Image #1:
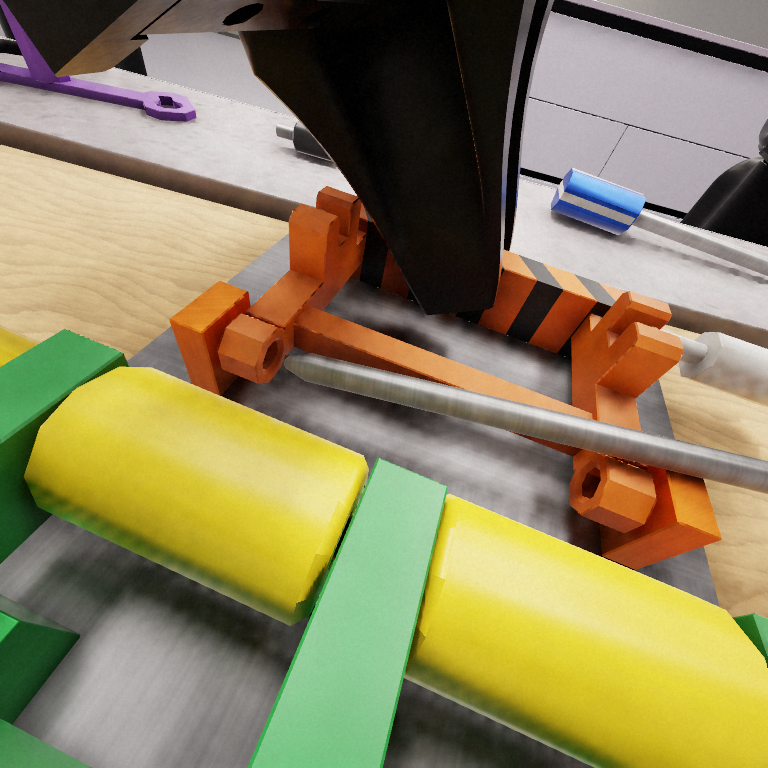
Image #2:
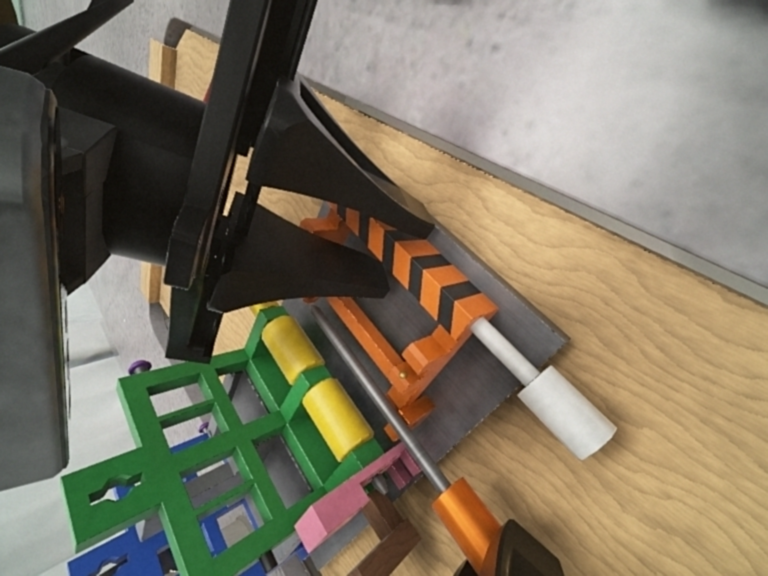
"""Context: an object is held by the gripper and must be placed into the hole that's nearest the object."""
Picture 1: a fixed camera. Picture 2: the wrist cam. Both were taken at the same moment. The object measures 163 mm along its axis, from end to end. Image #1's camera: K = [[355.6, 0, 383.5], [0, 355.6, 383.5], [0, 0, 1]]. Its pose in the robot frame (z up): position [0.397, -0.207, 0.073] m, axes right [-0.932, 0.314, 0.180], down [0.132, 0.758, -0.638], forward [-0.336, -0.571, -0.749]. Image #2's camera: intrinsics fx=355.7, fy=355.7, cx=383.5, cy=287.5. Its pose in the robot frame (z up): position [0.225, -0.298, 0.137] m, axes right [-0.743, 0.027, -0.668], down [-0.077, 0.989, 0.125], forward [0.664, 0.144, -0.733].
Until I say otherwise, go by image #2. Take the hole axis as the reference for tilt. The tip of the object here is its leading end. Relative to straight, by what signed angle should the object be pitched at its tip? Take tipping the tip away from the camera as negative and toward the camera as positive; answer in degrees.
+8°
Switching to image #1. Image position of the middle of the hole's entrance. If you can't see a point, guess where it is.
[273, 356]
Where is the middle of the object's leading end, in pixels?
[286, 361]
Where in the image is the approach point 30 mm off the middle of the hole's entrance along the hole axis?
[397, 405]
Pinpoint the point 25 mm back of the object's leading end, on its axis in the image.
[401, 389]
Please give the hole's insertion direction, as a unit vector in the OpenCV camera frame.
[-0.93, -0.36, 0.09]
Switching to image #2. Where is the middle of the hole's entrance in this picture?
[313, 295]
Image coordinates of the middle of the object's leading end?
[311, 305]
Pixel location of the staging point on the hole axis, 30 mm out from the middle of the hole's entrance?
[342, 333]
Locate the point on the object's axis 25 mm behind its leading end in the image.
[333, 335]
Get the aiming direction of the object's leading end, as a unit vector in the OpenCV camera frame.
[-0.57, -0.61, 0.55]
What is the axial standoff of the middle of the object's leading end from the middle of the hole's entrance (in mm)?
4.9
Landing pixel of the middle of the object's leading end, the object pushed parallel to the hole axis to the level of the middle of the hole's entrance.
[307, 299]
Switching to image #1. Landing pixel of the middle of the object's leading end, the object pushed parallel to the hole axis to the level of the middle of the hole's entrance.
[265, 353]
